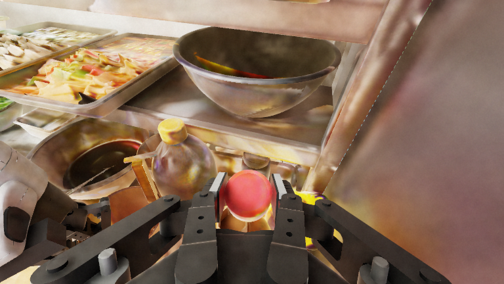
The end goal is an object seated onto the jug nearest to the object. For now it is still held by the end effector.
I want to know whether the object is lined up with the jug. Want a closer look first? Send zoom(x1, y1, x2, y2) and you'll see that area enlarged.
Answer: zoom(200, 140, 300, 240)
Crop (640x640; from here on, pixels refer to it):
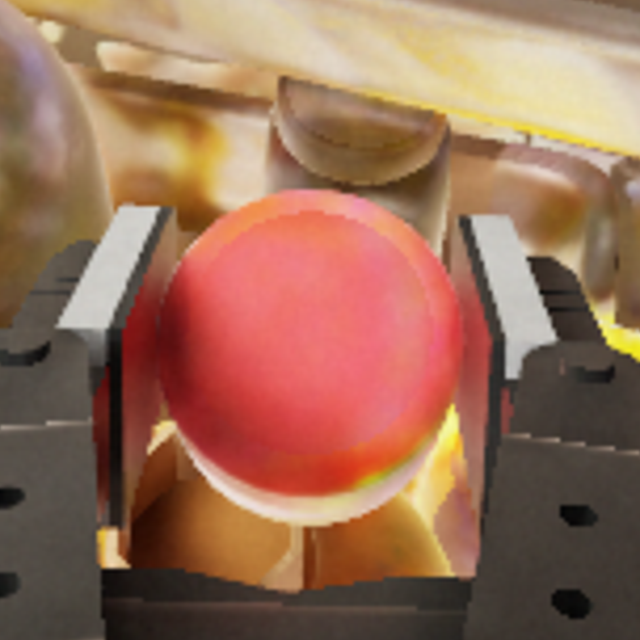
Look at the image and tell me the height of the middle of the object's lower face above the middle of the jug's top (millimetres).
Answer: 34 mm
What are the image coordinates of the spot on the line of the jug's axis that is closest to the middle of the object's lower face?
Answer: (196, 397)
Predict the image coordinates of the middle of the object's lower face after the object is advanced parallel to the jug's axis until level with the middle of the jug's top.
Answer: (305, 492)
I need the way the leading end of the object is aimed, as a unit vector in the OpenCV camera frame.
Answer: [-0.02, 0.51, 0.86]
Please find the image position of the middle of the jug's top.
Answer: (206, 511)
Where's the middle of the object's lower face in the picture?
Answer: (310, 377)
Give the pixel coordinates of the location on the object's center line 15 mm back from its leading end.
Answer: (311, 344)
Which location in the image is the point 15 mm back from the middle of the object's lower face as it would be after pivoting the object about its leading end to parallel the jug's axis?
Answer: (313, 314)
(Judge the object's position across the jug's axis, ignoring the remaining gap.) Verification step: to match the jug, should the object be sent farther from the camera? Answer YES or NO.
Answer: NO
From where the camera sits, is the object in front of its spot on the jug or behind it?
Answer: behind
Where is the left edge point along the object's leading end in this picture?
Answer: (170, 383)
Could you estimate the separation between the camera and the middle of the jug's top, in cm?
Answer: 19.2 cm
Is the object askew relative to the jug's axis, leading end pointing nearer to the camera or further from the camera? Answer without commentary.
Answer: further
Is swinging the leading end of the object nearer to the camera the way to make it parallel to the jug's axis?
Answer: yes
